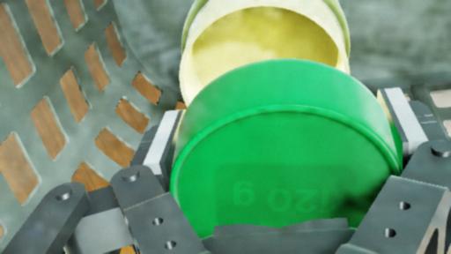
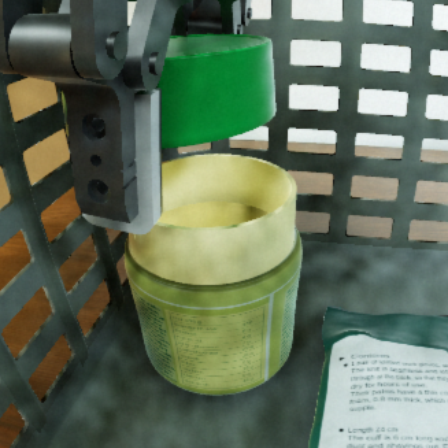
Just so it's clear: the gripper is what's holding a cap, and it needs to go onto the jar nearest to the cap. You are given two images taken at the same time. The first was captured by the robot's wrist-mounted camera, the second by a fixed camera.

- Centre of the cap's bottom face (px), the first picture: (281, 151)
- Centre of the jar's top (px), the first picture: (263, 83)
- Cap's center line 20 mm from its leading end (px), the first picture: (283, 195)
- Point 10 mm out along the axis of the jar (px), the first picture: (262, 97)
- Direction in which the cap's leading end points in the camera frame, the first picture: [0.07, -0.59, 0.80]
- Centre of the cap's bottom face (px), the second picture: (170, 113)
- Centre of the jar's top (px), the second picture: (209, 185)
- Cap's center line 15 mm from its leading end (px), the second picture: (166, 68)
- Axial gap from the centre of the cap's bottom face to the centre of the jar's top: 27.4 mm
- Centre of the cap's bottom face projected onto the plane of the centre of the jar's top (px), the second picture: (176, 189)
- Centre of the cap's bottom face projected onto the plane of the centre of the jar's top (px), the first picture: (280, 106)
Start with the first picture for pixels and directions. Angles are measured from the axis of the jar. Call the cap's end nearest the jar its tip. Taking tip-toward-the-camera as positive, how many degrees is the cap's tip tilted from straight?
1.5 degrees
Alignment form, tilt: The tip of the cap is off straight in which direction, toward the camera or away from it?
The tip is off straight by 1.5° toward the camera.
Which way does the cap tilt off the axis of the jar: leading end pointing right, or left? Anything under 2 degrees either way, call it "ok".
ok
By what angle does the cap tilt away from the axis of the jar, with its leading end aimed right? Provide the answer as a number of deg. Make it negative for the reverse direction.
-0.5
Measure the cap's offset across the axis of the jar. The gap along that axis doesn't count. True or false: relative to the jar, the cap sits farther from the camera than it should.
True
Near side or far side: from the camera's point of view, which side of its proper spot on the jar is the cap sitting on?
Far side
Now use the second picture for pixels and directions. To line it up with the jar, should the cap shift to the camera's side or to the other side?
the other side
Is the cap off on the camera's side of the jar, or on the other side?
the camera's side
